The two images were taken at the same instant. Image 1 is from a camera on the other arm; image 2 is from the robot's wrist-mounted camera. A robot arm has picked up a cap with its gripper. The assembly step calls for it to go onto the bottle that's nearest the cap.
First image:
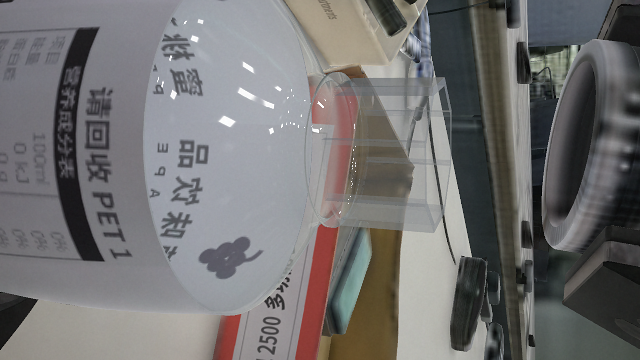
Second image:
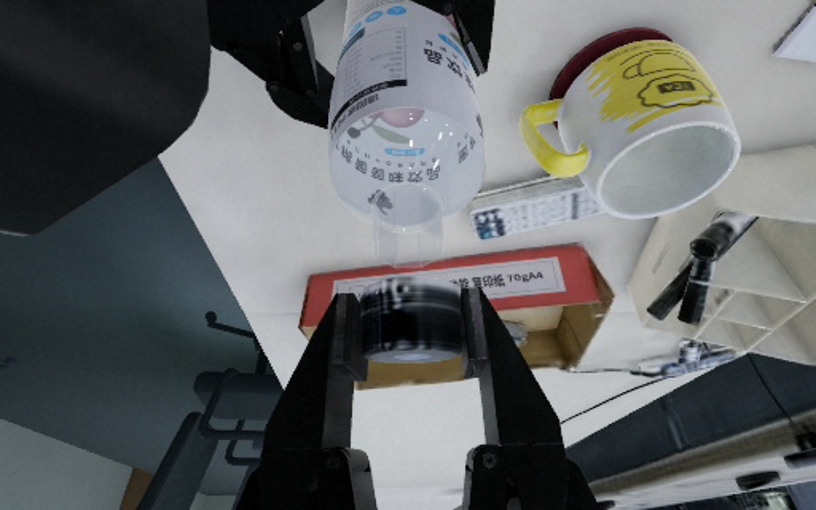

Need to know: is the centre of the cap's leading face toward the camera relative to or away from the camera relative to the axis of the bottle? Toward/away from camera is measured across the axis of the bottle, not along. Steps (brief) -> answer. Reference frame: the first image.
The first image: leading end at (568, 145), bottle at (440, 155)
The second image: leading end at (410, 292), bottle at (408, 249)
Let g be the gap along the axis, d the offset away from the first image's camera, and s the offset downward in the first image
s ≈ -2.1 mm
In the first image it looks 19.0 mm out along the axis: 0.98 g + 0.18 d = 19.0
In the second image it looks 0.2 mm across the axis (right is positive): 0.49 d - 0.87 s = 0.2
Solving: g = 20.0 mm, d = -3.3 mm
Answer: Toward

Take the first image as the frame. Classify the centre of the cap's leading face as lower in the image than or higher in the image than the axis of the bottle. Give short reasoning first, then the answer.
Leading end at (568, 145), bottle at (440, 155)
Gap along the axis ≈ 19.9 mm
Pushed straight on, it lands at (437, 142)
Its miss has a component of 12.7 px up in the image
Scale that way ≈ 6.02 px/mm
Offset = 12.7 / 6.02 = 2.1 mm
Answer: Higher

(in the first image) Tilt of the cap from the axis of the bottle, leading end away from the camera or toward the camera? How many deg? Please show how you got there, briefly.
If it were straight, the cap would be seen about 91° from end-on
It's seen about 102° from end-on
Its back end leans 102 - 91 = 11° away from the camera, so its leading end points toward the camera
Answer: Toward, 11 degrees

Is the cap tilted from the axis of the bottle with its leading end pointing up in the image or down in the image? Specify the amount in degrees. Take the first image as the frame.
Up, 7 degrees
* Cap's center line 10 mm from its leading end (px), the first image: (637, 155)
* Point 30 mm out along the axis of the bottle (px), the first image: (639, 161)
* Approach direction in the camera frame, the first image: [-0.93, -0.05, 0.36]
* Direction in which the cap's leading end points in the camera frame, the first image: [-0.97, -0.16, 0.16]
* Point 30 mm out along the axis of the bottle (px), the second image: (410, 326)
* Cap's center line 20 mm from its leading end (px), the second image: (411, 356)
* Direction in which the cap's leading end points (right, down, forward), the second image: [-0.02, -0.93, 0.38]
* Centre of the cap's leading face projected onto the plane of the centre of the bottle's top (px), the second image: (408, 242)

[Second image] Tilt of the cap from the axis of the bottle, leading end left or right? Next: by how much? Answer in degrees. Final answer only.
0 degrees
